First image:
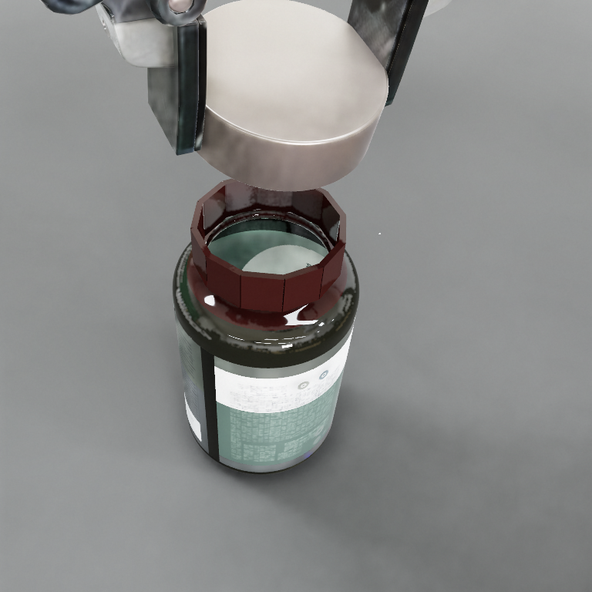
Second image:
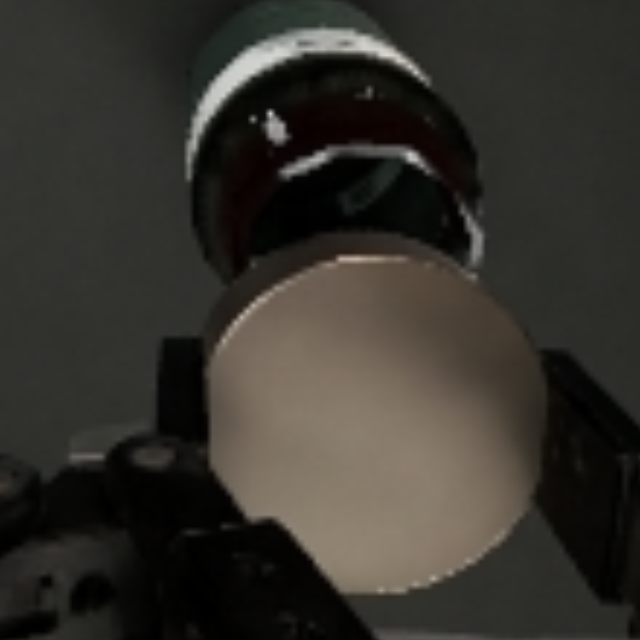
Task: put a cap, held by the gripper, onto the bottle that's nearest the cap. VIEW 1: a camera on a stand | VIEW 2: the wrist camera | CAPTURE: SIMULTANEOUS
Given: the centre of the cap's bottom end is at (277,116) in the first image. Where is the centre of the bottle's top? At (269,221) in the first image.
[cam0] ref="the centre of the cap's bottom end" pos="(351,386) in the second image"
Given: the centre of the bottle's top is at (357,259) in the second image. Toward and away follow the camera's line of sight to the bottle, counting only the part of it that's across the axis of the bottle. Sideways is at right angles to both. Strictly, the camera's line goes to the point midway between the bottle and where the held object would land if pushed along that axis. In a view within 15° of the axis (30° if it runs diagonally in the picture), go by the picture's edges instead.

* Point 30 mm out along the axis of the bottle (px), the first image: (274,139)
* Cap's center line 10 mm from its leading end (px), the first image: (282,88)
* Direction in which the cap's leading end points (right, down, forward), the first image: [-0.17, 0.50, 0.85]
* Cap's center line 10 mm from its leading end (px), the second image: (362,410)
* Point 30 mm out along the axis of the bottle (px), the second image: (390,339)
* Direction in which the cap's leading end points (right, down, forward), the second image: [0.02, -0.18, 0.98]
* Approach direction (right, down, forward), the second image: [0.02, -0.37, 0.93]
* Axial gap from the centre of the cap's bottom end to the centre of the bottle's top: 30.1 mm
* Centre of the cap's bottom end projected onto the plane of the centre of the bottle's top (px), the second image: (324,301)
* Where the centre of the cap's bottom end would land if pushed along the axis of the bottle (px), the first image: (272,198)

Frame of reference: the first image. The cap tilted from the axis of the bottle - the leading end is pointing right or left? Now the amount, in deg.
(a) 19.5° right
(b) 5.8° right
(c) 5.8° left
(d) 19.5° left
c

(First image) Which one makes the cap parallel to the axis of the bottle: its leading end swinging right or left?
Right

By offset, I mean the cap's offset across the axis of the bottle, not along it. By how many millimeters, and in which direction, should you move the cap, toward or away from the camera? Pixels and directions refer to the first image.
10.8 mm toward the camera

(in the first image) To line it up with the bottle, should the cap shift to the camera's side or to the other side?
the camera's side

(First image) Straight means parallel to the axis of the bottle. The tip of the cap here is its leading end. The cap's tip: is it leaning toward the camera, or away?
away

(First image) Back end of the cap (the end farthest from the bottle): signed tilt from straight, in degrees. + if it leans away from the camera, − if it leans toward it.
-9.8°

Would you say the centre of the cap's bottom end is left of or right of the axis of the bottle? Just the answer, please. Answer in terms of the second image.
Left

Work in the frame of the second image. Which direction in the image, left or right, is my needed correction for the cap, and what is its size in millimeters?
Right, 8.7 mm
